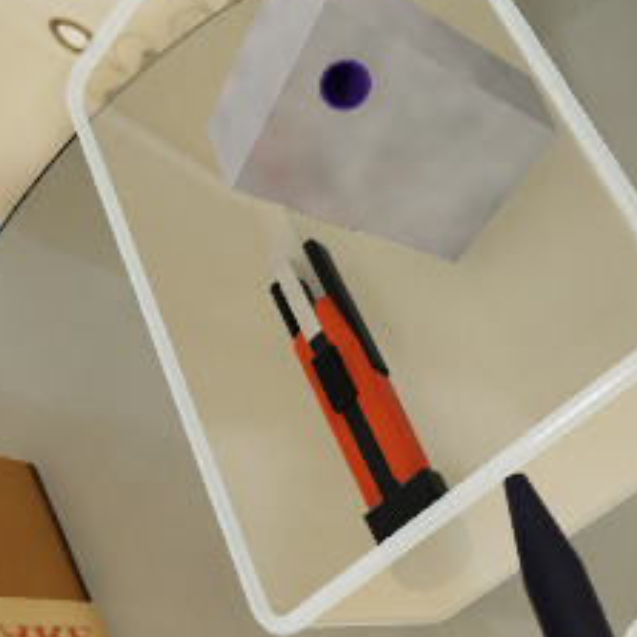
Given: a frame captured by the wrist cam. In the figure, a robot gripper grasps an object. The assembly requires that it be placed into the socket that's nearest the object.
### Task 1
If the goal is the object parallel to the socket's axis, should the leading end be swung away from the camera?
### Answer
No
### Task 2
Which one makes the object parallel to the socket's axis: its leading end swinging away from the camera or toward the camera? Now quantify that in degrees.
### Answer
Toward, 5 deg
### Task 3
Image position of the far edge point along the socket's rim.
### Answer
(353, 105)
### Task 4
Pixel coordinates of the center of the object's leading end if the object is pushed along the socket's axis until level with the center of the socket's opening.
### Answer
(341, 75)
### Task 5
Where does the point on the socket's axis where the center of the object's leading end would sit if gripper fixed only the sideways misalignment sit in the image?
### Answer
(513, 480)
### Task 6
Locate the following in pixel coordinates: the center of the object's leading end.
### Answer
(512, 474)
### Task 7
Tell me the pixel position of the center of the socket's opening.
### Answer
(345, 85)
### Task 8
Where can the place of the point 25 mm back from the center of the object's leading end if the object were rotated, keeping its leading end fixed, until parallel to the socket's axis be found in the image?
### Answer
(571, 613)
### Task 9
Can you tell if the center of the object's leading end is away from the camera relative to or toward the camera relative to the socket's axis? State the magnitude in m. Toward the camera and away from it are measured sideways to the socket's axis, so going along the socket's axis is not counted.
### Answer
Toward, 0.0023 m
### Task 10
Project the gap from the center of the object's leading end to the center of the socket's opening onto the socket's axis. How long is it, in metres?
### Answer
0.0903 m
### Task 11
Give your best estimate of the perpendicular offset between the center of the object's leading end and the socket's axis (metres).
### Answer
0.0023 m
